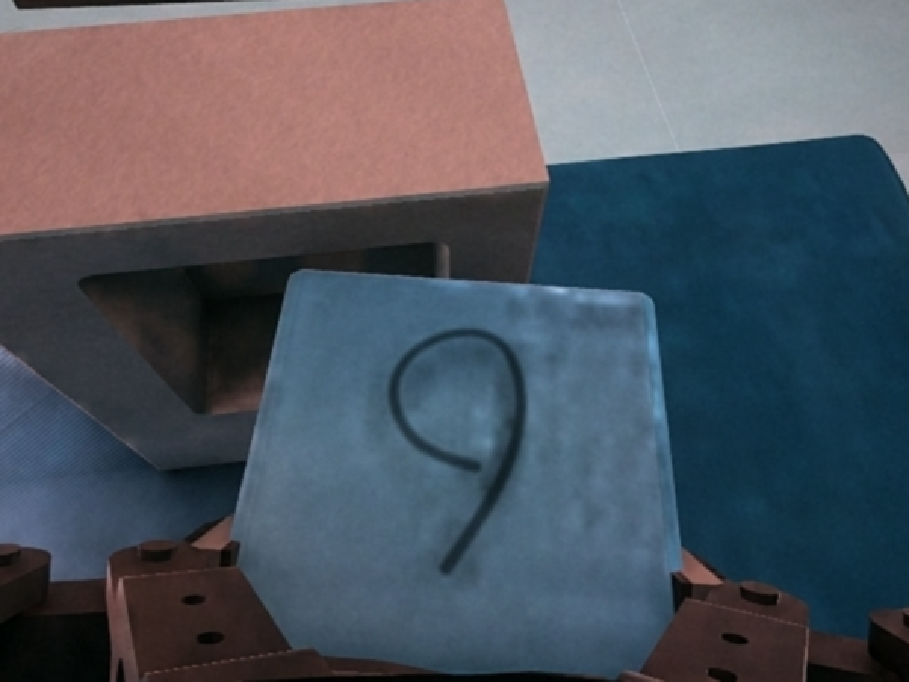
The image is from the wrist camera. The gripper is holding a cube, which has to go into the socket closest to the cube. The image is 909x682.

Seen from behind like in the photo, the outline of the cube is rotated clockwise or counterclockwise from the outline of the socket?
clockwise
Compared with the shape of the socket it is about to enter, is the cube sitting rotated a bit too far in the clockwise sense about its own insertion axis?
Yes
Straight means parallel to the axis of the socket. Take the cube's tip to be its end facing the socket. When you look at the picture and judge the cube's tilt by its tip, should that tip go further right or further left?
The tip should go further left.
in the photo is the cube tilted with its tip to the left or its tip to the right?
right
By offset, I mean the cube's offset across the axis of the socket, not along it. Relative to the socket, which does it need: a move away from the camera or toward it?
away
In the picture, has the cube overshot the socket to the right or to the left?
It has overshot to the right.
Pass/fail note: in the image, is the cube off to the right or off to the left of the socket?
Off to the right
